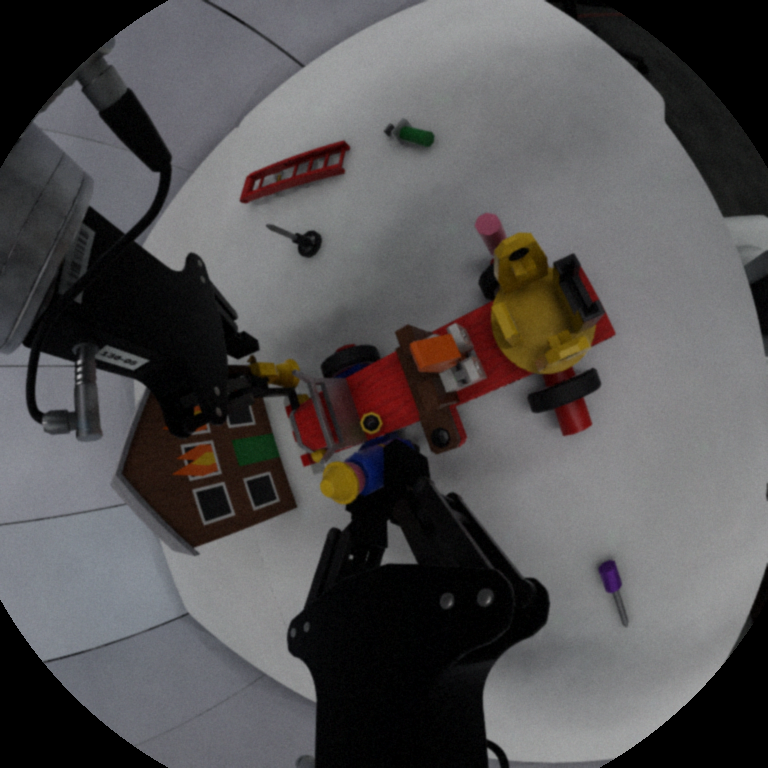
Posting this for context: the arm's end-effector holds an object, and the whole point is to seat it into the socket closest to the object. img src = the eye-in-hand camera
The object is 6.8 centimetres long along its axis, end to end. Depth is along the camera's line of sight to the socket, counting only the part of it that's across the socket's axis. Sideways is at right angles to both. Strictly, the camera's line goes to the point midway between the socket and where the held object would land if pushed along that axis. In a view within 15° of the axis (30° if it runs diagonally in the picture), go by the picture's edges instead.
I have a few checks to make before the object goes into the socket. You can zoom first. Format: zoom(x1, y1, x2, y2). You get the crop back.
zoom(390, 390, 490, 490)
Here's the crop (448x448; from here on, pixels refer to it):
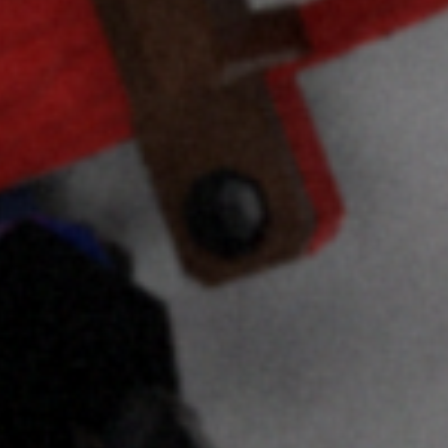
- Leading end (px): (117, 263)
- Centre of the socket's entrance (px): (226, 214)
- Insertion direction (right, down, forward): [0.51, -0.02, 0.86]
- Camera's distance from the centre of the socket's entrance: 18.3 cm
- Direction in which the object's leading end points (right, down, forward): [0.52, -0.01, 0.86]
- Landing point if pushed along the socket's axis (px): (212, 215)
